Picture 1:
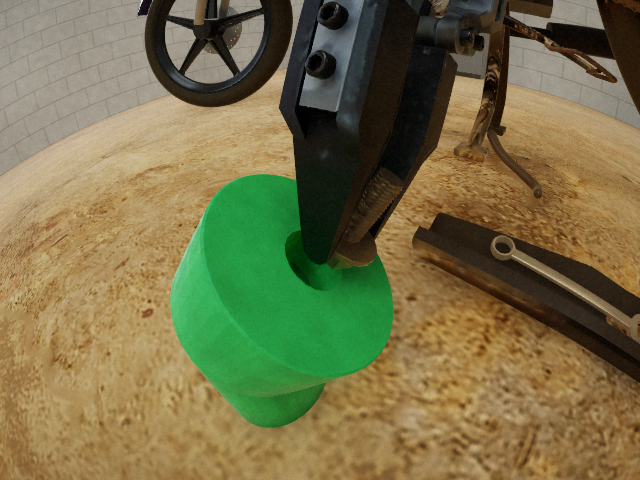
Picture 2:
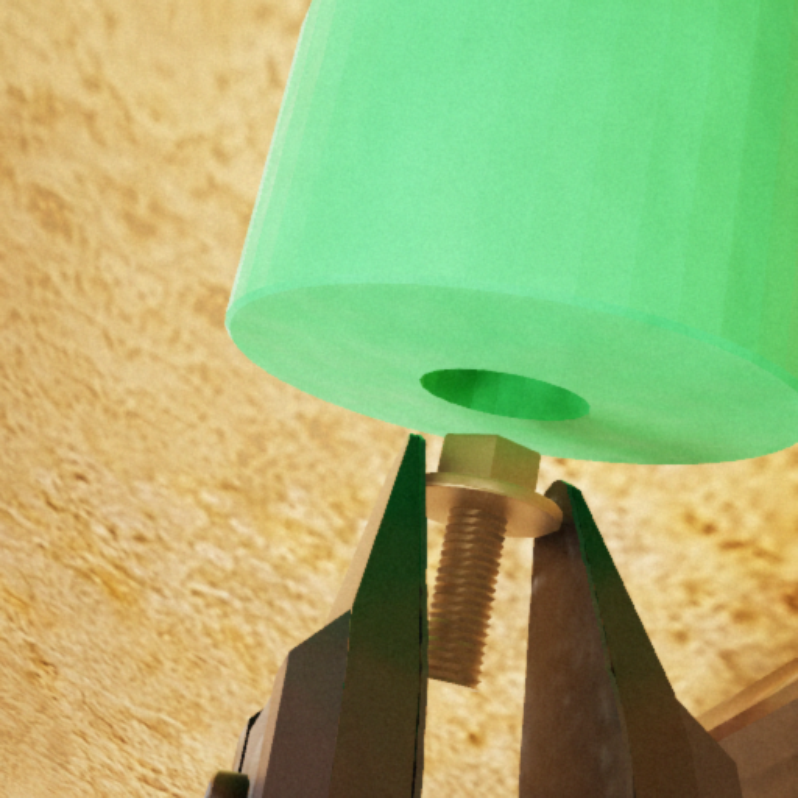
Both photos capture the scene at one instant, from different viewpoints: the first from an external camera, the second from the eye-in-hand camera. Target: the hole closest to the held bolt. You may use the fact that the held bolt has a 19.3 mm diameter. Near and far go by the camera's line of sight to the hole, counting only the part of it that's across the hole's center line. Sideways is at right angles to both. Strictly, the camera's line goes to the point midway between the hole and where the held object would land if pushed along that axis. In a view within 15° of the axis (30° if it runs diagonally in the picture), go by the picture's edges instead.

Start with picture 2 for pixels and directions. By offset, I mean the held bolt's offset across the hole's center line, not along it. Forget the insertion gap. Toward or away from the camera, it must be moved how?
Toward the camera
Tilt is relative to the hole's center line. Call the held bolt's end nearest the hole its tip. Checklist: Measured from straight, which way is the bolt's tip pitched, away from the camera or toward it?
The tip is pitched 9° away from the camera.
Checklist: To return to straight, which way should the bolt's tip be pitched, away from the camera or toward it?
The tip should be pitched 9° toward the camera.
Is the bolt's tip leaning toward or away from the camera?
It's leaning away from the camera.
